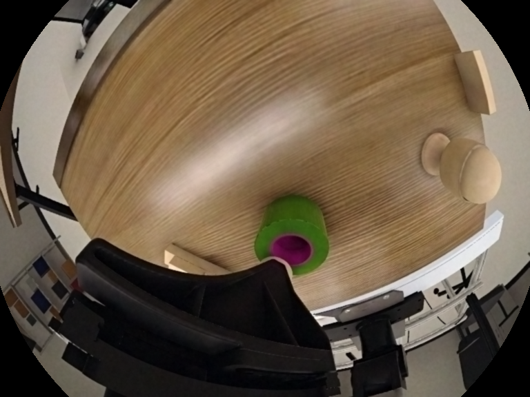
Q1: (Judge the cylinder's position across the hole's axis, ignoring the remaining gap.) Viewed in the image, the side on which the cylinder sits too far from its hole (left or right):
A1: Left
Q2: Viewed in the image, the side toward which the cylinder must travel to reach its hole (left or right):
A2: Right
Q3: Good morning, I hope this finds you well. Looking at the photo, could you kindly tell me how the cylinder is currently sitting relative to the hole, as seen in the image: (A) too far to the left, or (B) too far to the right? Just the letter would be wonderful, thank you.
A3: A
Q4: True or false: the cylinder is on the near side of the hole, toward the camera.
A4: False
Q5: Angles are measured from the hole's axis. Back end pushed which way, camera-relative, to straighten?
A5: Away from the camera.
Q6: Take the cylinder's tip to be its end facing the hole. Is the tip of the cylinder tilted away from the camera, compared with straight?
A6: Yes
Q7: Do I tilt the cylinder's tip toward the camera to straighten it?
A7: Yes.
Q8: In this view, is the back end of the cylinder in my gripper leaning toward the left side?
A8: Yes
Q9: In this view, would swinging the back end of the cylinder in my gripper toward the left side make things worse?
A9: Yes
